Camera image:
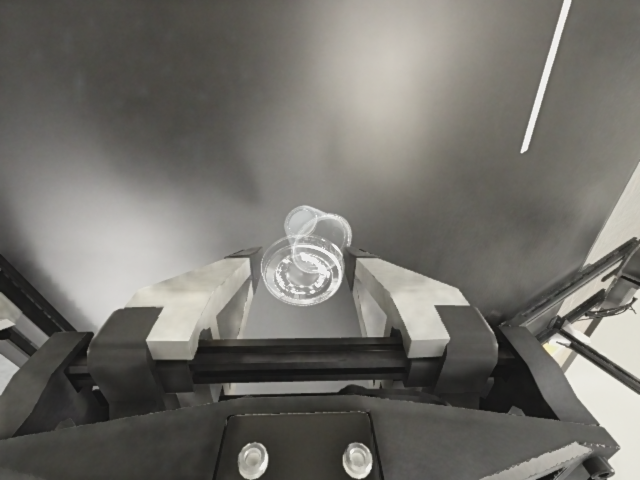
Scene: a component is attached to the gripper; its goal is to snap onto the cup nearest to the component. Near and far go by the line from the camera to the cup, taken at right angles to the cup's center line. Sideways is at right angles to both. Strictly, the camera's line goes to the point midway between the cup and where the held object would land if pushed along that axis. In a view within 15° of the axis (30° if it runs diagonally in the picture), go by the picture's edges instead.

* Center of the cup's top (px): (323, 245)
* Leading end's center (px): (303, 269)
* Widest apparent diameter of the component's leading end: 83 px
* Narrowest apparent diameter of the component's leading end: 66 px
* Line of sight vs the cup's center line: 42°
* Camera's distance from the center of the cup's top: 18.3 cm
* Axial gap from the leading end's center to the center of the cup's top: 1.7 cm
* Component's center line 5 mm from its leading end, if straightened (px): (306, 274)
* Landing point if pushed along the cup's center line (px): (291, 253)
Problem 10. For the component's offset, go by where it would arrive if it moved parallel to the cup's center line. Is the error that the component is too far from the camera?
No
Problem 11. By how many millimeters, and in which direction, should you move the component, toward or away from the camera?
12 mm away from the camera
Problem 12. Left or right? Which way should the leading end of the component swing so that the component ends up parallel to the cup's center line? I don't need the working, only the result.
Left
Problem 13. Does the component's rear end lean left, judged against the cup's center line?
Yes
